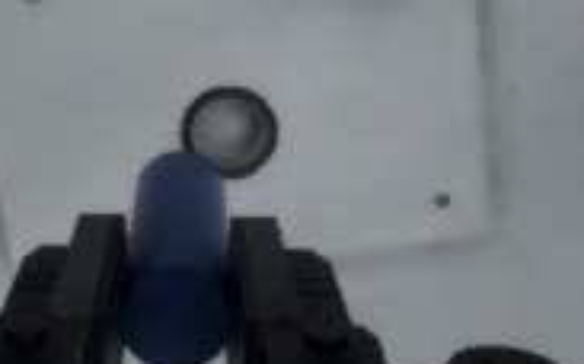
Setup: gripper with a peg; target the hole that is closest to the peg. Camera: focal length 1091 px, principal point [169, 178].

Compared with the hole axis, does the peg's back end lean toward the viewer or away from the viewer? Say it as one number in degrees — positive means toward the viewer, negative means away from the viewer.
1

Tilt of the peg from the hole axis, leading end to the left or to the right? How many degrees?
1° right

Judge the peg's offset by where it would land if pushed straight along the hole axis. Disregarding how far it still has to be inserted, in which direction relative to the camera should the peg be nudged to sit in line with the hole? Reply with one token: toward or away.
away

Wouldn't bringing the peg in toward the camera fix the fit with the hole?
No

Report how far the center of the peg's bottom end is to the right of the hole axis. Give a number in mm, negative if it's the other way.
-10.5
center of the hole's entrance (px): [229, 133]
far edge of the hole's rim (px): [231, 169]
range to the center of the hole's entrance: 24.4 cm
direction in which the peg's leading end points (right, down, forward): [0.03, -0.34, 0.94]
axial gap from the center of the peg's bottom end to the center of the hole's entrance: 48.8 mm
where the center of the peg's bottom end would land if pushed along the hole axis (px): [181, 110]
